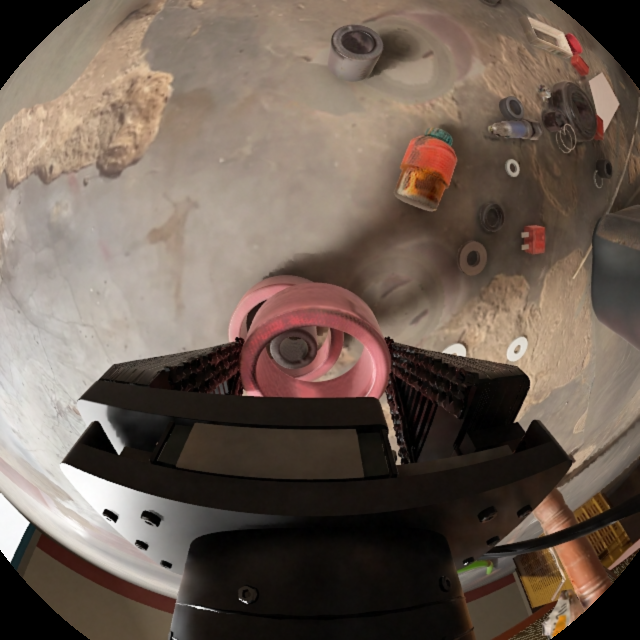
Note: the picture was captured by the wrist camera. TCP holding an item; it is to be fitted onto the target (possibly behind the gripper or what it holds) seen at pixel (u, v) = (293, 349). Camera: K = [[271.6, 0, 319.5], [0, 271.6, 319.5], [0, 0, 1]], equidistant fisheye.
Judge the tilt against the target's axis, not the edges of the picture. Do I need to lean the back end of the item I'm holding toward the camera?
Yes.

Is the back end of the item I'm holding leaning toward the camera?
No.

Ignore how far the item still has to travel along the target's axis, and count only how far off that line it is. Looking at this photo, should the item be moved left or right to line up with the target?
It should be moved left.

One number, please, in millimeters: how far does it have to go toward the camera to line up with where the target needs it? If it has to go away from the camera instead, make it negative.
-9.8 mm

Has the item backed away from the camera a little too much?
No
